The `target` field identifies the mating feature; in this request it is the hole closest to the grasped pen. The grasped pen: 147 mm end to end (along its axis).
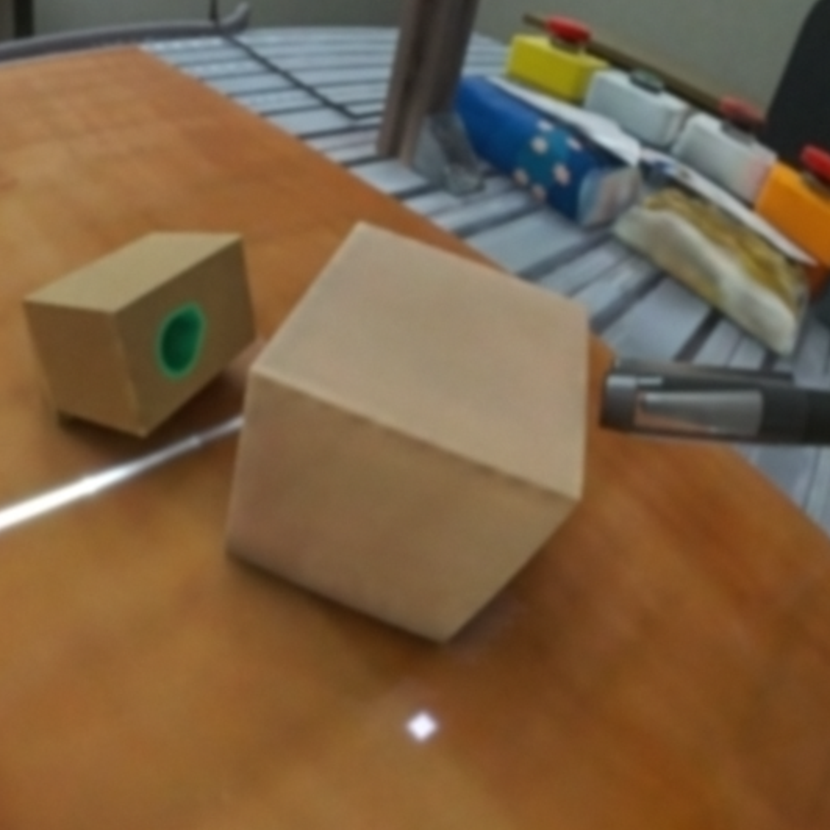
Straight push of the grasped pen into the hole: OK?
Yes. It's lined up and straight, so slide it straight in.
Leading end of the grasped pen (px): (602, 393)
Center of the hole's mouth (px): (182, 339)
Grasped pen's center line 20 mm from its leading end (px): (701, 403)
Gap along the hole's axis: 96.6 mm
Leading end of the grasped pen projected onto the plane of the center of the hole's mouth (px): (182, 339)
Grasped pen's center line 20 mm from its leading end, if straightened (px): (701, 403)
